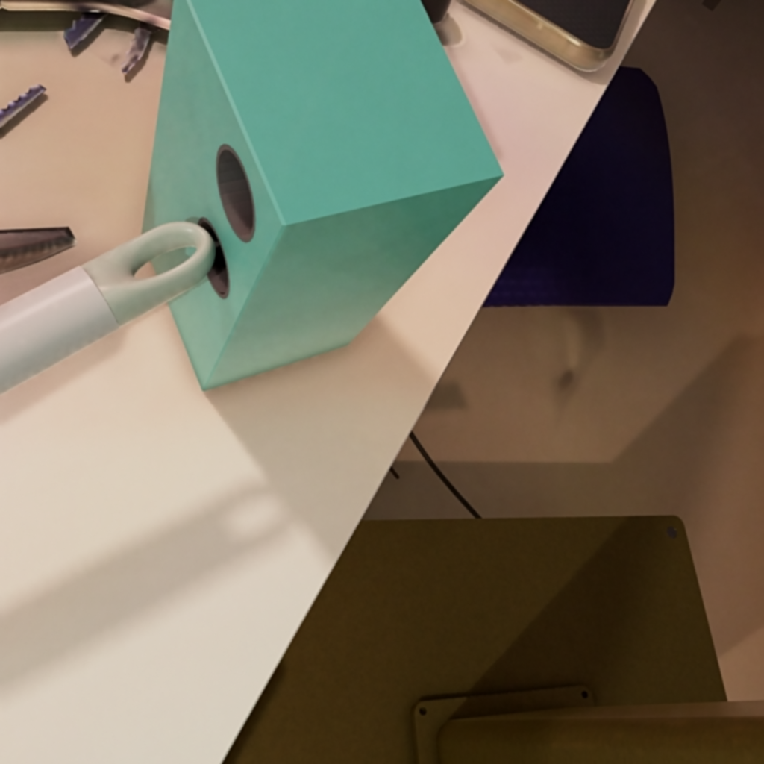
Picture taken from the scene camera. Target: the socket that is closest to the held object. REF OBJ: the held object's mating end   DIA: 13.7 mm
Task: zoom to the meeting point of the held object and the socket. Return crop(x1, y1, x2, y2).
crop(0, 50, 400, 450)
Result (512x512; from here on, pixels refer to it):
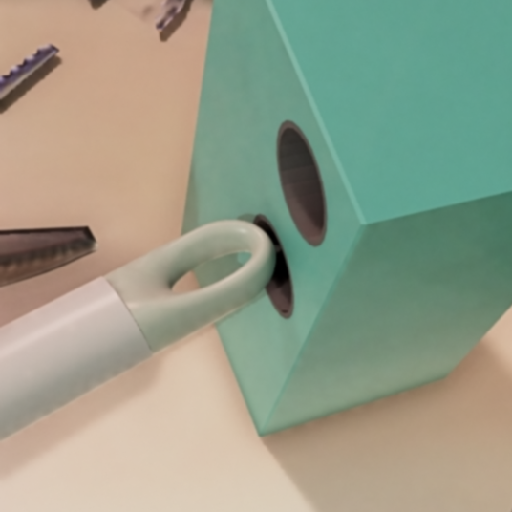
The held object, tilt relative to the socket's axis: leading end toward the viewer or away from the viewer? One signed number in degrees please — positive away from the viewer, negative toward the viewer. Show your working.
If it were straight, the held object would be seen about 73° from end-on
It's seen about 75° from end-on
Its rear end leans 75 - 73 = 2° away from the viewer, so its leading end points toward the viewer
Final answer: -2
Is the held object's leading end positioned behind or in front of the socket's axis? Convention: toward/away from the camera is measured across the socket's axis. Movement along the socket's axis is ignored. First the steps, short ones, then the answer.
Leading end at (270, 240), socket at (272, 267)
Gap along the axis ≈ 0.8 mm
Pushed straight in, it lands at (274, 239)
Its miss has a component of 9.1 px toward the viewer
Scale that way ≈ 1.81 px/mm
Offset = 9.1 / 1.81 = 5.0 mm
Final answer: in front
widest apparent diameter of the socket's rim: 97 px
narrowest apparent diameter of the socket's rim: 27 px
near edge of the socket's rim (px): (286, 264)
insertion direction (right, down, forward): [0.85, -0.30, 0.43]
